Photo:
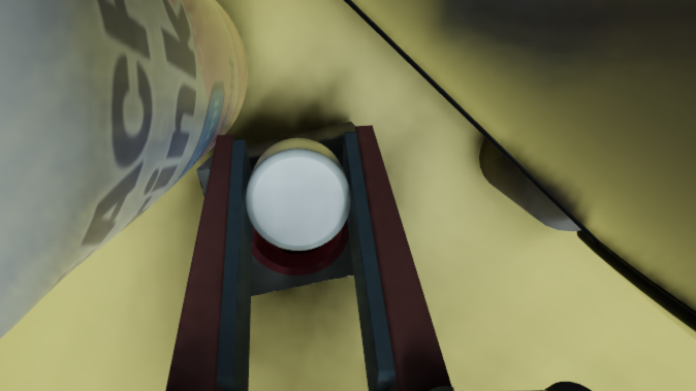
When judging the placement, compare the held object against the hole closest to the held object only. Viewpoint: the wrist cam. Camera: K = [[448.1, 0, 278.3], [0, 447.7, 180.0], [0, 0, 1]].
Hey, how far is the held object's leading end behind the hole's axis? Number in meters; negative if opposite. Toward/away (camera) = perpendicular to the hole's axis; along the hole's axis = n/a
-0.0184
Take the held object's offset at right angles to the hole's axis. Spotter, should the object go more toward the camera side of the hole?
No
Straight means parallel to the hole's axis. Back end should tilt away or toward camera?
away
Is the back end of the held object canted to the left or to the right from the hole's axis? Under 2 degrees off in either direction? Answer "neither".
neither
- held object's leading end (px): (298,184)
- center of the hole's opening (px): (295,225)
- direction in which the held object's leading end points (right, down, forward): [0.04, -0.20, 0.98]
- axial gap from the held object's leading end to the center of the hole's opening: 0.0175 m
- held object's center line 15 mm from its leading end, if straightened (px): (297,198)
